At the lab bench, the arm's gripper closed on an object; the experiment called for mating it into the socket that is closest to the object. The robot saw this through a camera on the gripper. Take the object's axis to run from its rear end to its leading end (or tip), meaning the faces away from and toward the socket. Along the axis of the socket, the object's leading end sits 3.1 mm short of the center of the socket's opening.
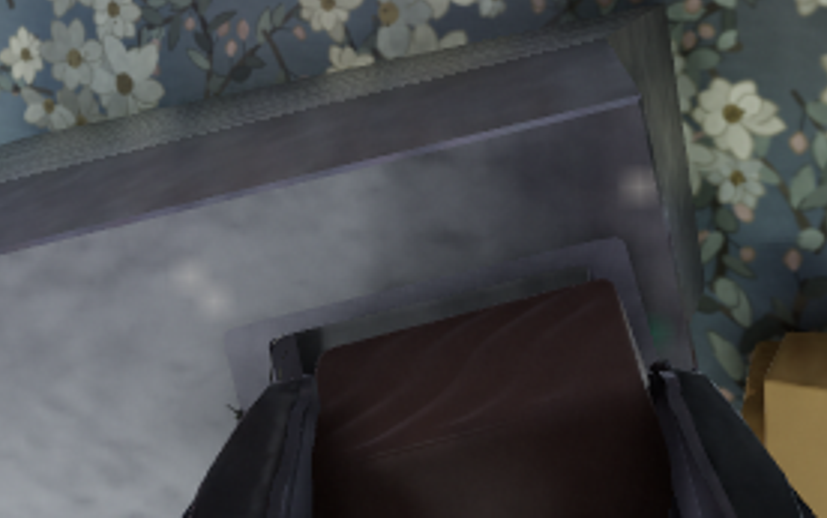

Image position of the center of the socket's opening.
(446, 377)

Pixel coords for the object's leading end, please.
(482, 367)

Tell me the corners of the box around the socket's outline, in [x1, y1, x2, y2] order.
[258, 260, 630, 489]

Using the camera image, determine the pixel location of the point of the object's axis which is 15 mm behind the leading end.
(485, 461)

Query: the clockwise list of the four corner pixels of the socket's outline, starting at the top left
(258, 341), (596, 260), (630, 411), (303, 489)

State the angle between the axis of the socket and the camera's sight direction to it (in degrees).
36

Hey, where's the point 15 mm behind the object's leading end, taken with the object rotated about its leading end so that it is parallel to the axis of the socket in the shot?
(495, 469)

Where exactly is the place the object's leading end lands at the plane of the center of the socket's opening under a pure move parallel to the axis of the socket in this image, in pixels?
(480, 349)

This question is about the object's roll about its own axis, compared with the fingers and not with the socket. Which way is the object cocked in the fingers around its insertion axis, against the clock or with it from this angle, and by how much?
Against the clock, 14°

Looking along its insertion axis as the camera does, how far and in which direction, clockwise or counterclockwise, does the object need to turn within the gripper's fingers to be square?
It needs to turn 14° clockwise in the fingers.

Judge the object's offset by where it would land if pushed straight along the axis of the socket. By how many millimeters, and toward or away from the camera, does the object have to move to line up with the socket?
3.0 mm away from the camera.

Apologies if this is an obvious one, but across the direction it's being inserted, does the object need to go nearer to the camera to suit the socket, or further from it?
further

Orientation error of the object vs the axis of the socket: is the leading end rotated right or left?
right

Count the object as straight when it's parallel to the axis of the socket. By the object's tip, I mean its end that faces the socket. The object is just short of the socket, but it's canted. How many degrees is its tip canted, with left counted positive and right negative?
-3°

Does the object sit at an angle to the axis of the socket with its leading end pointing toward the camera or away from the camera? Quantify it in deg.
3° away

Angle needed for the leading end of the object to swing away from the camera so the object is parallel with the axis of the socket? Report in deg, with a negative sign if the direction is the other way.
-3

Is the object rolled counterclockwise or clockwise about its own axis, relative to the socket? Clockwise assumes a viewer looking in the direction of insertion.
counterclockwise

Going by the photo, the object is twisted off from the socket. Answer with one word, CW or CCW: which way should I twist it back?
CW
